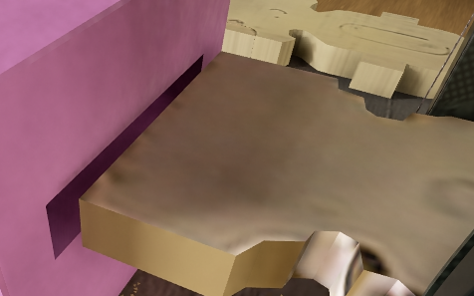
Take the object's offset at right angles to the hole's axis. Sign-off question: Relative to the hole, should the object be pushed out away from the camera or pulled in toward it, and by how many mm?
Out away from the camera, 2 mm

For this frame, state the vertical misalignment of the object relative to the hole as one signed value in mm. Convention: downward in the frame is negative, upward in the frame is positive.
+3 mm

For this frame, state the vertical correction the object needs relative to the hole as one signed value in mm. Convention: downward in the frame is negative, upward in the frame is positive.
-3 mm
